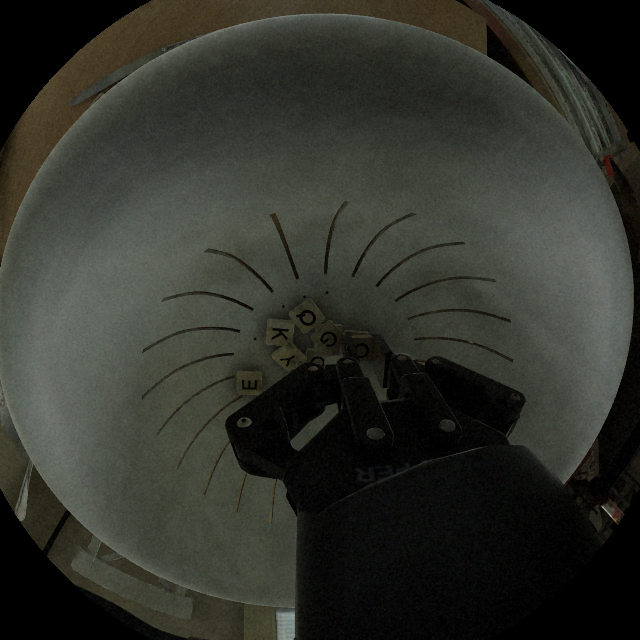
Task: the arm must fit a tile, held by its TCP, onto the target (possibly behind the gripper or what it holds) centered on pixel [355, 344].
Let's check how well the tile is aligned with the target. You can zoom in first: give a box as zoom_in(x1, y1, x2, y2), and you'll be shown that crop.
zoom_in(310, 290, 410, 390)
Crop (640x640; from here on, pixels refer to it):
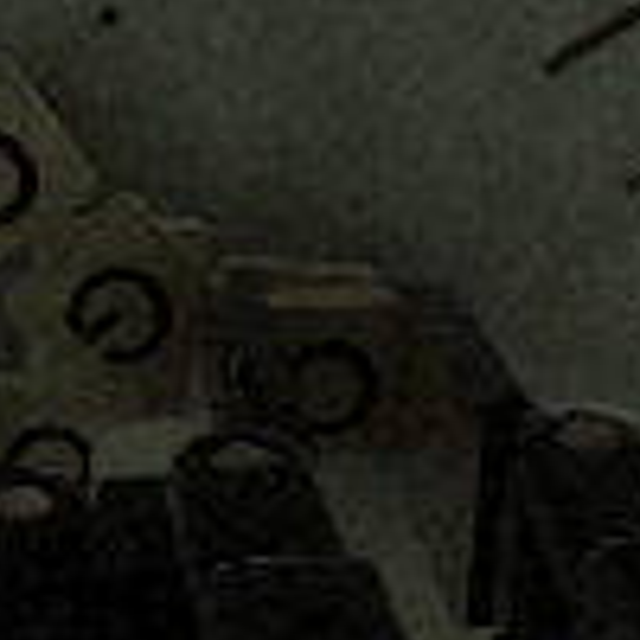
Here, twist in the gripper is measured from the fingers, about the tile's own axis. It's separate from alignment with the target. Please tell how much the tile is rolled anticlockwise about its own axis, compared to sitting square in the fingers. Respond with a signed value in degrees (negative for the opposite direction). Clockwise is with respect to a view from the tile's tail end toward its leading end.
0.6
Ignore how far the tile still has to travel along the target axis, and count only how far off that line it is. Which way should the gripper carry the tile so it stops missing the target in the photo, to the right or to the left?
It should carry it to the left.
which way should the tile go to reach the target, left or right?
left
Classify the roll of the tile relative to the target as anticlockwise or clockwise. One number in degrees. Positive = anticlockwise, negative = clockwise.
8.2
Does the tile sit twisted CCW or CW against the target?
It sits twisted 8.2° CCW.
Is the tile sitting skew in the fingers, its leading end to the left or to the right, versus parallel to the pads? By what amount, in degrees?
Can't tell exactly from this view: probably between 28.0 degrees left and 8.0 degrees right. A closer look or another angle would help.
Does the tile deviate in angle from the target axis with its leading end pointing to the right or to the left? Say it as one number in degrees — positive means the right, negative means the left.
4.5
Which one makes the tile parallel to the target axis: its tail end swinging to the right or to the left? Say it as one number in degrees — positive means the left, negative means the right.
-4.5
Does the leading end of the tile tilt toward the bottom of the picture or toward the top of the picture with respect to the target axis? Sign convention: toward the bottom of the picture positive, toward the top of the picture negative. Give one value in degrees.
-2.4
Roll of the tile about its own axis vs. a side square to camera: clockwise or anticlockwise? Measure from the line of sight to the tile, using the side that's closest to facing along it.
clockwise
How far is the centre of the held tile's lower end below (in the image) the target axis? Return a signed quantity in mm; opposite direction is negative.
-0.7
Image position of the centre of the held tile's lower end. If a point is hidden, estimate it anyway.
(319, 366)
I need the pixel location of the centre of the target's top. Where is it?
(292, 349)
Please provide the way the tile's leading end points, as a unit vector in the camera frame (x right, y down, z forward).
[-0.02, -0.33, 0.94]
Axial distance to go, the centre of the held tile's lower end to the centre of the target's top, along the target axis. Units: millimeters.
6.9 mm
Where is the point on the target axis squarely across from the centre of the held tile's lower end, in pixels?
(306, 373)
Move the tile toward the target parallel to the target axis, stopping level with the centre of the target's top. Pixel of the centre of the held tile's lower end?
(304, 343)
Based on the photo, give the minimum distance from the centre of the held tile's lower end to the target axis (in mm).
1.6 mm
